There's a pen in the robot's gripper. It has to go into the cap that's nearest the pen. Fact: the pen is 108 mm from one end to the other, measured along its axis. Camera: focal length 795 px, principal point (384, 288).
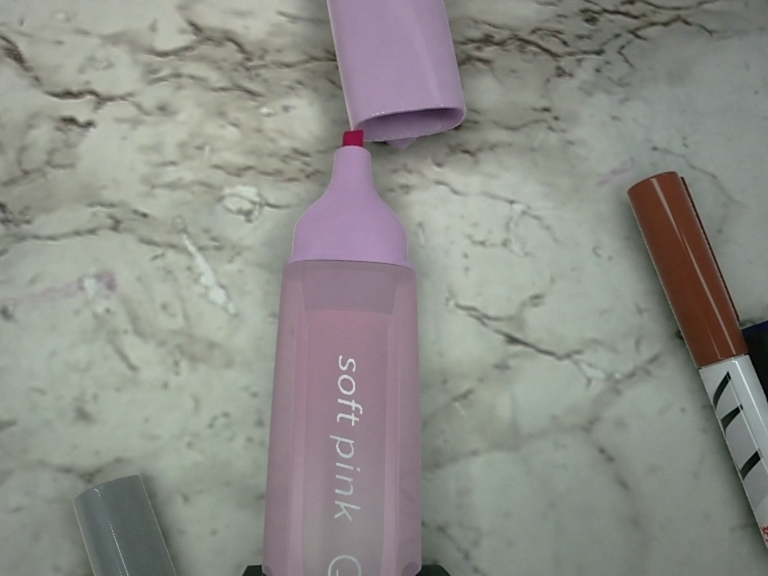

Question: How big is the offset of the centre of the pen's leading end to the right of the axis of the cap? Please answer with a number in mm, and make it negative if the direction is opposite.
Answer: -11.4

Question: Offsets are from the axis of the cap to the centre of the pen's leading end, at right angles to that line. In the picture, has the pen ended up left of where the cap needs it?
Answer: Yes

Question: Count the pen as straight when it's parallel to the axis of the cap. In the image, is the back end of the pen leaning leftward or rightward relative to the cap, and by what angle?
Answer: Leftward, 10°

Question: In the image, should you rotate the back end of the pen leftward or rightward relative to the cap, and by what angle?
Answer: Rightward, 10°

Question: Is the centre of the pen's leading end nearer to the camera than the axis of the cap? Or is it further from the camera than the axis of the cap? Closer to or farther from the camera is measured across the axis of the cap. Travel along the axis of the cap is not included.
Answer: nearer

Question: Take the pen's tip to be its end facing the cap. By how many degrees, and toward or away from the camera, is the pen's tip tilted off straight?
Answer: 10 degrees, away from the camera.

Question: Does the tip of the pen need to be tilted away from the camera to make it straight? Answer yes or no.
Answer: no
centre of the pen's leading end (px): (353, 129)
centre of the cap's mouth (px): (409, 124)
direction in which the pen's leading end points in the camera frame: [0.01, -0.94, 0.35]

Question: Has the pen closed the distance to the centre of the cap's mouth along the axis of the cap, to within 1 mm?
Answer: yes
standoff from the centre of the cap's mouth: 0.5 mm
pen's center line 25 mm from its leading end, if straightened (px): (375, 248)
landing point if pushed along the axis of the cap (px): (352, 127)
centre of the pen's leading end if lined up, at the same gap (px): (409, 126)
